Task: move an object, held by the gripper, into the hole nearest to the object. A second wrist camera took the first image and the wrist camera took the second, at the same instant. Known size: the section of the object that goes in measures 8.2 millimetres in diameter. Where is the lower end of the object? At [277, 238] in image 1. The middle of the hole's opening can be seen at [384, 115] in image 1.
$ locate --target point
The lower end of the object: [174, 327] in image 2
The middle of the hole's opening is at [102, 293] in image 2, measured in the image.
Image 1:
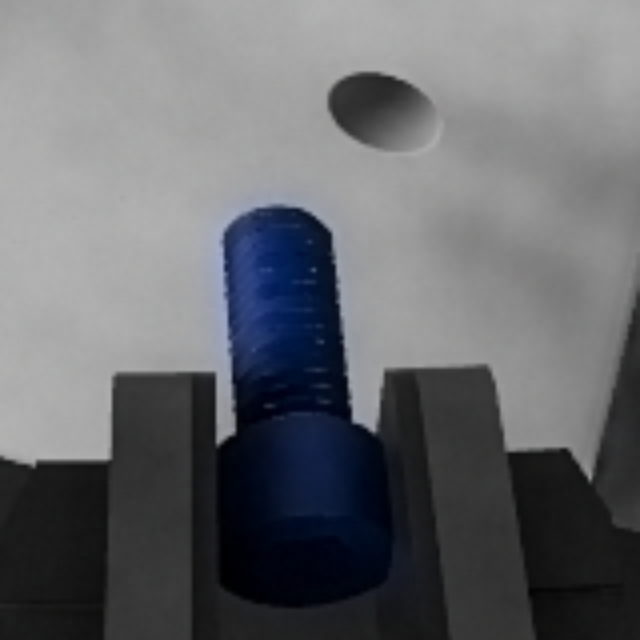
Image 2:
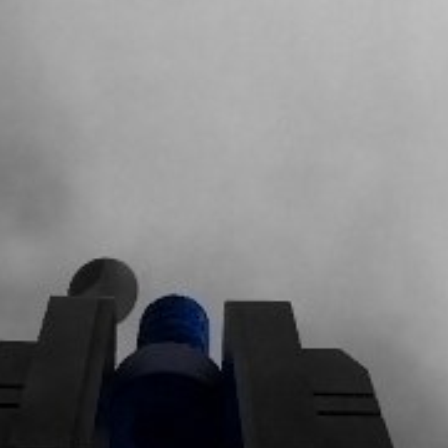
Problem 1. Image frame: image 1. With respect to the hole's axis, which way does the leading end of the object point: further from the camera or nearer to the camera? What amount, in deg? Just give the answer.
6.7° further
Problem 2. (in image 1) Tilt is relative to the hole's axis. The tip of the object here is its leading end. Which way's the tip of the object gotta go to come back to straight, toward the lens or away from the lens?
Toward
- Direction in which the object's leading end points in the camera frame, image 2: [0.03, -0.16, 0.99]
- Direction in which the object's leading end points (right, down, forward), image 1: [-0.06, -0.79, 0.61]
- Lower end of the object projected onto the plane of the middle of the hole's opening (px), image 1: [332, 101]
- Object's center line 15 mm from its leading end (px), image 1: [292, 404]
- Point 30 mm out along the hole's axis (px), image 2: [186, 377]
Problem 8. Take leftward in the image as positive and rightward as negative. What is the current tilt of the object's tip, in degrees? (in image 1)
20.7°
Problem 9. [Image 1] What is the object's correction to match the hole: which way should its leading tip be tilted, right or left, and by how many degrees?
Right, 20.7 degrees
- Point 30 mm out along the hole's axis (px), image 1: [268, 424]
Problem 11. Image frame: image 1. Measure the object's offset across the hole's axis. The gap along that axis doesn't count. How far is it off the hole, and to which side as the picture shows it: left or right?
4.3 mm to the left
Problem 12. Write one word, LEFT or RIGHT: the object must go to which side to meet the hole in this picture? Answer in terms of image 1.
RIGHT
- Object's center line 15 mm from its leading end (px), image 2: [170, 379]
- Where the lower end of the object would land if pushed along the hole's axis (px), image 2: [135, 291]
